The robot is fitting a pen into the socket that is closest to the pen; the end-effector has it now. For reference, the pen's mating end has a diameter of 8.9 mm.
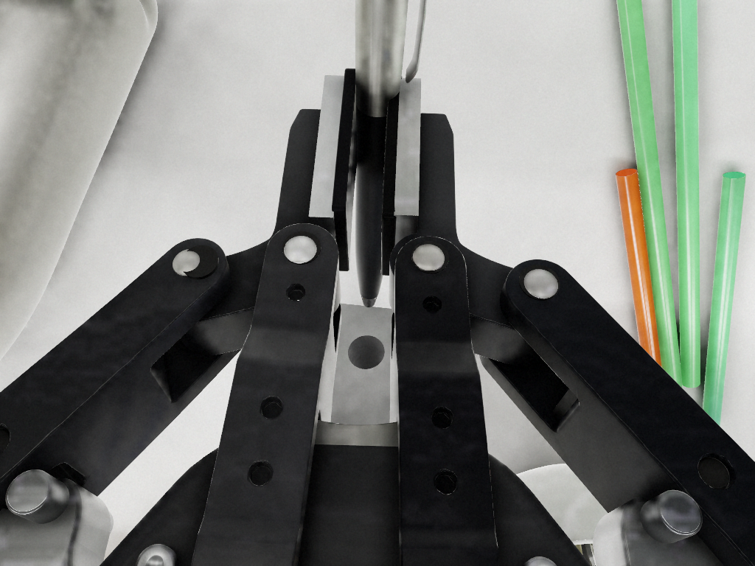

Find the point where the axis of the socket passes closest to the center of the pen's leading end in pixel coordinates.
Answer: (359, 322)

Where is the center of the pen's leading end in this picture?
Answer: (368, 303)

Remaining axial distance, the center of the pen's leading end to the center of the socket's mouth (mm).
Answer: 22.0 mm

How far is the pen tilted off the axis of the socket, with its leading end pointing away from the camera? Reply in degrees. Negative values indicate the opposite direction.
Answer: -3

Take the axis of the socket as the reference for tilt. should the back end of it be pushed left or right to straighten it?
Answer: left

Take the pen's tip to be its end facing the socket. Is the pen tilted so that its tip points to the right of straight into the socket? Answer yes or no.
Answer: no

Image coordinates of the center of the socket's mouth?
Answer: (366, 352)

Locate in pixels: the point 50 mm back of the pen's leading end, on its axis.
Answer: (373, 192)

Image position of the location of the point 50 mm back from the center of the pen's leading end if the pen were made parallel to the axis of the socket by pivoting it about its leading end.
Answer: (351, 204)

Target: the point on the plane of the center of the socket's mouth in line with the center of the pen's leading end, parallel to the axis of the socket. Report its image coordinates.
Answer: (374, 334)

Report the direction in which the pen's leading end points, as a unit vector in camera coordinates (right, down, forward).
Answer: [-0.03, 0.57, 0.82]

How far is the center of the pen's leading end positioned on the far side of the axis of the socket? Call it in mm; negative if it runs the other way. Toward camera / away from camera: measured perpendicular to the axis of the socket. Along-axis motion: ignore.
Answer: 5.7

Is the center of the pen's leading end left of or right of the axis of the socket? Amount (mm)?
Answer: right, 3.8 mm

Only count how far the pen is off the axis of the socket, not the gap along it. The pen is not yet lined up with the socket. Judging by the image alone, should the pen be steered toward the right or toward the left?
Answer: Toward the left
